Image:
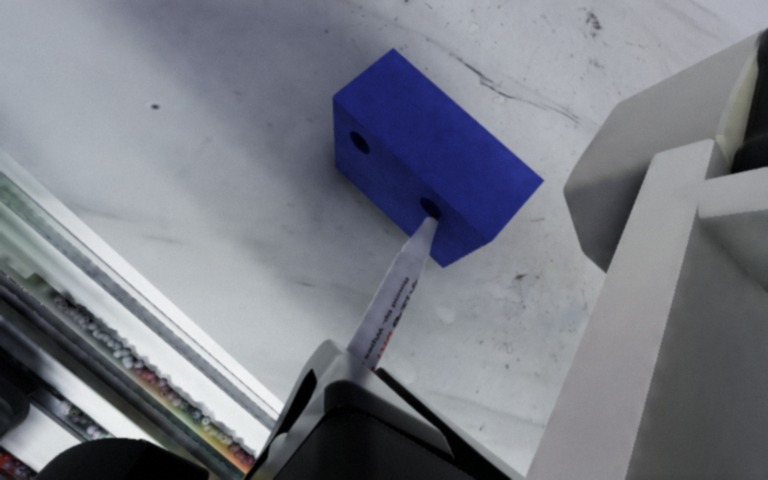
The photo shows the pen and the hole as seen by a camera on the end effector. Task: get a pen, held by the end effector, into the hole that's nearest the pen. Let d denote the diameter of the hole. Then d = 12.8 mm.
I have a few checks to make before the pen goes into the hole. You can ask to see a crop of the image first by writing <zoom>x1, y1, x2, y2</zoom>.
<zoom>360, 160, 490, 290</zoom>
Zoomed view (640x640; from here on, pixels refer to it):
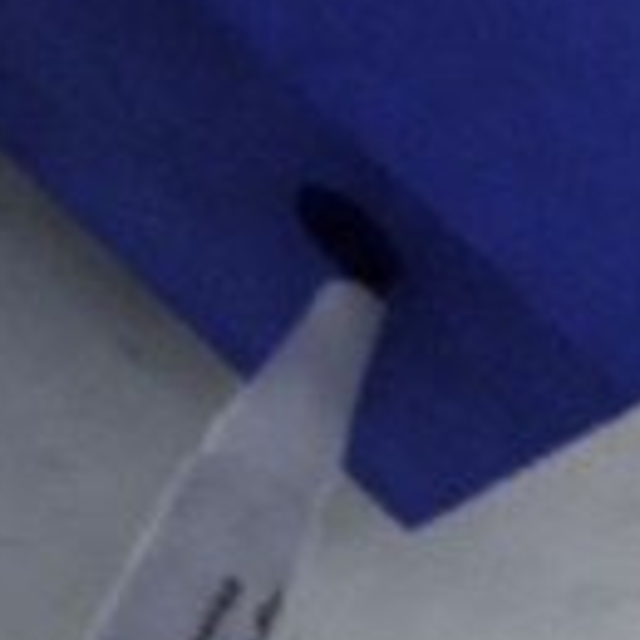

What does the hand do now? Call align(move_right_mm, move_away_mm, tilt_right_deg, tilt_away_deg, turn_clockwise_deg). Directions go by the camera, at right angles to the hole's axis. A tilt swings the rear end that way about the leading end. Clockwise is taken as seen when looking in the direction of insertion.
align(-3.3, 1.1, -14, 9, 0)

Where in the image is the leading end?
(376, 257)

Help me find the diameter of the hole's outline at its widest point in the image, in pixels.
138 px

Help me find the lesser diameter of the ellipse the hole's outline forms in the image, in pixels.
58 px

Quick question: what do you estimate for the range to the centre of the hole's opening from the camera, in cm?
15.6 cm

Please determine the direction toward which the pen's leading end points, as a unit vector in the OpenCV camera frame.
[0.46, -0.79, 0.41]

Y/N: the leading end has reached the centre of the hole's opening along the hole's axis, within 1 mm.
Yes

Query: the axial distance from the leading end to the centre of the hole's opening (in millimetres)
0 mm

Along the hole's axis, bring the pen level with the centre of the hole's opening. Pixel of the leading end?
(376, 257)

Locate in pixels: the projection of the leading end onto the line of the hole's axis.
(346, 236)
